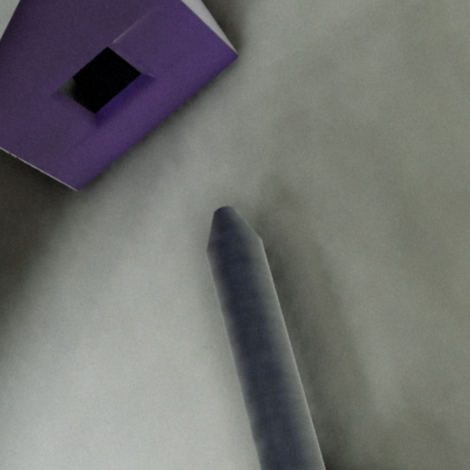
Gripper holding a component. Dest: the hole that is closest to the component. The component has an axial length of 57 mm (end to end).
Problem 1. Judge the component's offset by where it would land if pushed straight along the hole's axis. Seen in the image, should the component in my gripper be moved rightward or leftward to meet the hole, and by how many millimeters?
Leftward, 3.5 mm
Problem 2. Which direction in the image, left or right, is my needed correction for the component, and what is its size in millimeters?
Left, 3.5 mm
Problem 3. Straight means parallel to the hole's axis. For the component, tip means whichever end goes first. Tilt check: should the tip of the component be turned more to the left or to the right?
left
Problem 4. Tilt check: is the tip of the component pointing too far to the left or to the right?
right
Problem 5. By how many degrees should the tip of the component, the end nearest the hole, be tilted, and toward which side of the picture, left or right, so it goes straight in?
14.5° to the left
